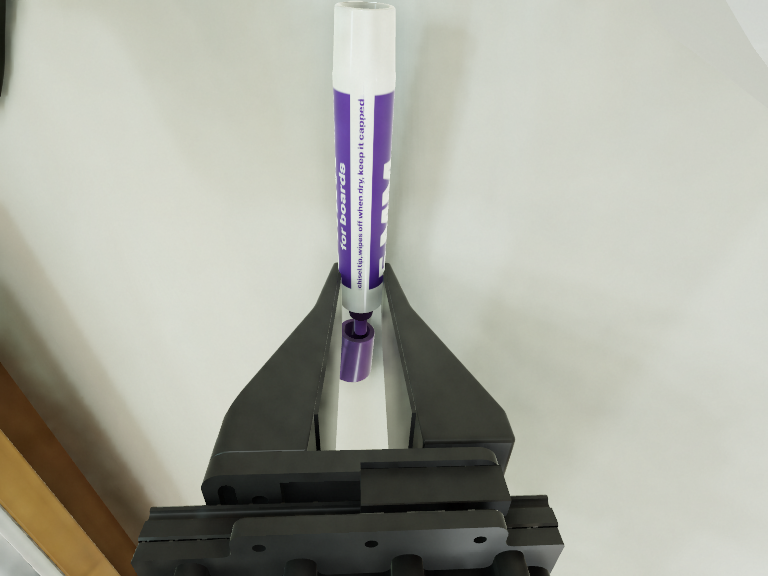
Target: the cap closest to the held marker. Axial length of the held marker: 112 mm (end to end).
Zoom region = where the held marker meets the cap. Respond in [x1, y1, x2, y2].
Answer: [320, 270, 440, 390]
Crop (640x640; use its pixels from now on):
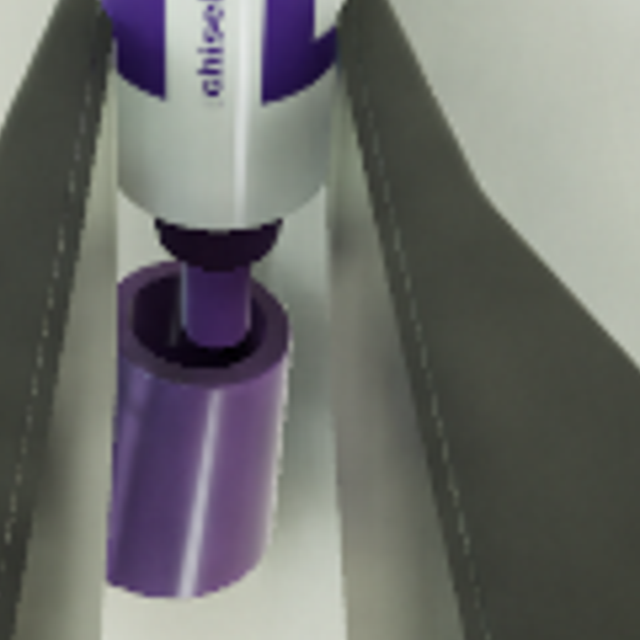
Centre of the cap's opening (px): [197, 319]
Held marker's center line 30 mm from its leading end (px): [220, 33]
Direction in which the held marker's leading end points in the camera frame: [-0.04, 0.77, 0.64]
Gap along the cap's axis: 4.5 mm
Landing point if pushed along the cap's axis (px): [209, 385]
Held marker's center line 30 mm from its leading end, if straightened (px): [272, 21]
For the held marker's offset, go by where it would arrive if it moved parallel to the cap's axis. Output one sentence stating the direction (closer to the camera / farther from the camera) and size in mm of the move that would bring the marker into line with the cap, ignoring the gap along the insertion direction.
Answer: Move it 7.2 mm farther from the camera.
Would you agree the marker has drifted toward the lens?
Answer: Yes
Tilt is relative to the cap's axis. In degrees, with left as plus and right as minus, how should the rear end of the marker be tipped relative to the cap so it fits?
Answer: -6.3°
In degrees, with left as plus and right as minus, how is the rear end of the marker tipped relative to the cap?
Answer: +6.3°
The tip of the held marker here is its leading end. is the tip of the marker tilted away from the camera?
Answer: yes
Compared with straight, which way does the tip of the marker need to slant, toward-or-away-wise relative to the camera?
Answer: Toward the camera
